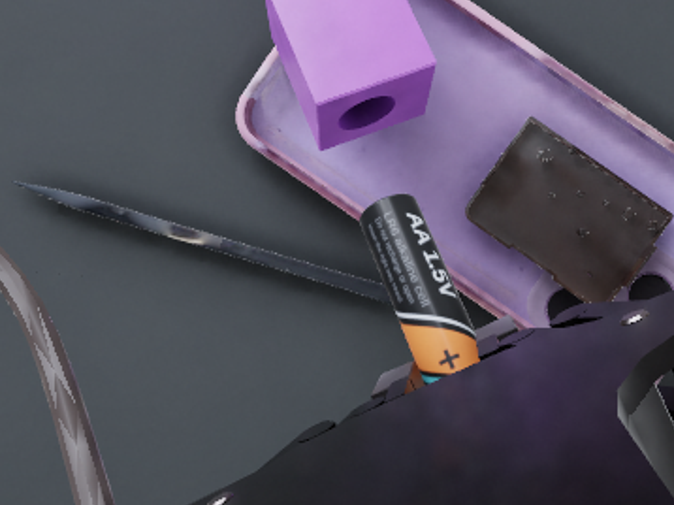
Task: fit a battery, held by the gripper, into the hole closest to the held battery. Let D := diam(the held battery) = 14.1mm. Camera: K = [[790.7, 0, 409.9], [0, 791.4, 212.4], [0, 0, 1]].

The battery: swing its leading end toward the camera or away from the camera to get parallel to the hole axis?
toward
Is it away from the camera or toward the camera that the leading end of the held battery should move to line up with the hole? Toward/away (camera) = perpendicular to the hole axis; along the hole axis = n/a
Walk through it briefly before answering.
Leading end at (386, 208), hole at (366, 113)
Gap along the axis ≈ 25.5 mm
Pushed straight in, it lands at (345, 114)
Its miss has a component of 7.4 px toward the camera
Scale that way ≈ 1.63 px/mm
Offset = 7.4 / 1.63 = 4.5 mm
Answer: away
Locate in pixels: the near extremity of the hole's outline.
(362, 101)
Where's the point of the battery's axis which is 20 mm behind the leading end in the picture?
(419, 284)
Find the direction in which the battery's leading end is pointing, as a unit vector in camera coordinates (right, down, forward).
[-0.37, -0.83, 0.42]
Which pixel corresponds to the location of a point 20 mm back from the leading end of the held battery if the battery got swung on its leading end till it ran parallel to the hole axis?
(421, 287)
